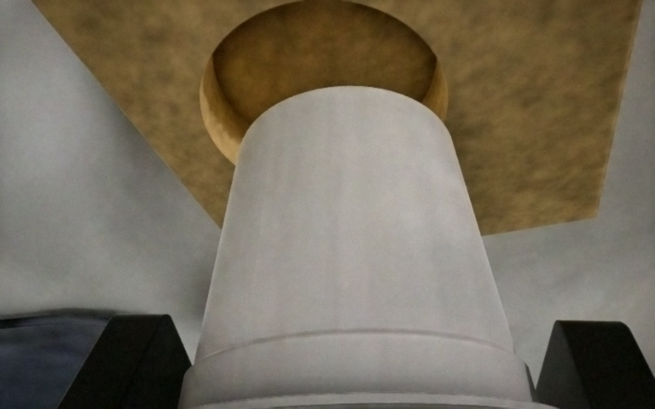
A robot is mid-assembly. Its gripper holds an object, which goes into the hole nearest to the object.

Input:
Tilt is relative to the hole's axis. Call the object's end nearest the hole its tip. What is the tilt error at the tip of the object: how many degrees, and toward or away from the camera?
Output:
6° toward the camera
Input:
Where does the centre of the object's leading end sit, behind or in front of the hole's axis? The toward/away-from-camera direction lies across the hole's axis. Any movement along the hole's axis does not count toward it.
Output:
behind
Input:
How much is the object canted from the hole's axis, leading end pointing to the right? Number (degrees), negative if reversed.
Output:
-1
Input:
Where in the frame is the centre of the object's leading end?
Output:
[345, 162]
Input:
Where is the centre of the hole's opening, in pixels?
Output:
[323, 117]
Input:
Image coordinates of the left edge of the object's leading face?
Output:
[240, 164]
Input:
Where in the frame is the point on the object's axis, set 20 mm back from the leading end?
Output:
[349, 264]
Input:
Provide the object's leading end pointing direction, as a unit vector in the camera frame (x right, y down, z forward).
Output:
[-0.01, -0.83, 0.55]
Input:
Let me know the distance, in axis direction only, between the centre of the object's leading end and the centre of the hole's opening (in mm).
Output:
9
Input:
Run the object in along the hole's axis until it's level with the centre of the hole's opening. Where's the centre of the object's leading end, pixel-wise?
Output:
[344, 128]
